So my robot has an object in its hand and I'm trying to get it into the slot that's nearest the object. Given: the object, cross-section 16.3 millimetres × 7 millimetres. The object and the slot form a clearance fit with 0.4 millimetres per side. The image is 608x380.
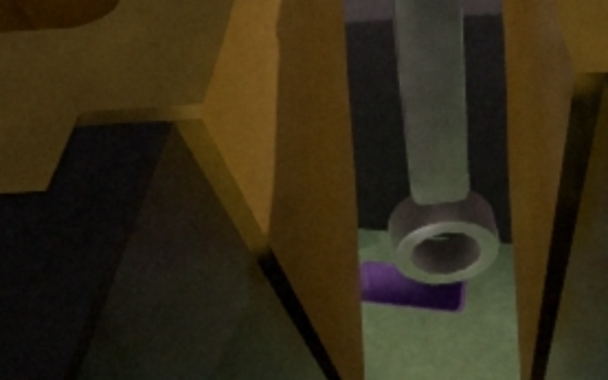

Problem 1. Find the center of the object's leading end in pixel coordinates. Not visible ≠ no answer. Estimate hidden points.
(445, 267)
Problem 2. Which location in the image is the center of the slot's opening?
(410, 286)
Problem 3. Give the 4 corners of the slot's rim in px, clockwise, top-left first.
(364, 261), (463, 272), (459, 311), (357, 300)
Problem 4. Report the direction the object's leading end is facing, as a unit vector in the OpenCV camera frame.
[0.11, 0.72, 0.68]
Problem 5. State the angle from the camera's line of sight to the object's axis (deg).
33.8°
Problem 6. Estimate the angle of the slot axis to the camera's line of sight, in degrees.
34.0°
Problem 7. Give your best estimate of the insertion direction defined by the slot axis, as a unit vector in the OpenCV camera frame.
[0.08, 0.74, 0.67]
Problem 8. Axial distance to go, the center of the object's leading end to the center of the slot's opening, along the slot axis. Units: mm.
10.2 mm
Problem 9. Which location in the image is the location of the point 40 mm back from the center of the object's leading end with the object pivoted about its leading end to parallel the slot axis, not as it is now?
(443, 83)
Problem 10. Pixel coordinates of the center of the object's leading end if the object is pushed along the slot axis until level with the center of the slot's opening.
(445, 303)
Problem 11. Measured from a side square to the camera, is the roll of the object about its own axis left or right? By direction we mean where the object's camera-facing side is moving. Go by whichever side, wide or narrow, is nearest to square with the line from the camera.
right
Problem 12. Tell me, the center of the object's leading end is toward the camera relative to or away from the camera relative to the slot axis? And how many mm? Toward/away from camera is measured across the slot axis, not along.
toward, 3.5 mm
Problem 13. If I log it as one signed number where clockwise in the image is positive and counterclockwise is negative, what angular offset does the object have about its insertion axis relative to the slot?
-13.9°
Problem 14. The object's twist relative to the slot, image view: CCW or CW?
CCW
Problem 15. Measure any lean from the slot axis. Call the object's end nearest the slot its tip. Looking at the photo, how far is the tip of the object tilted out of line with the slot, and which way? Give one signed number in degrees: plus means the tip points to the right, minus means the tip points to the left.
2.0°
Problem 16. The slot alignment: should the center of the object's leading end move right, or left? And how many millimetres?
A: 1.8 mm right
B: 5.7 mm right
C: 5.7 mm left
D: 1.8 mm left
C
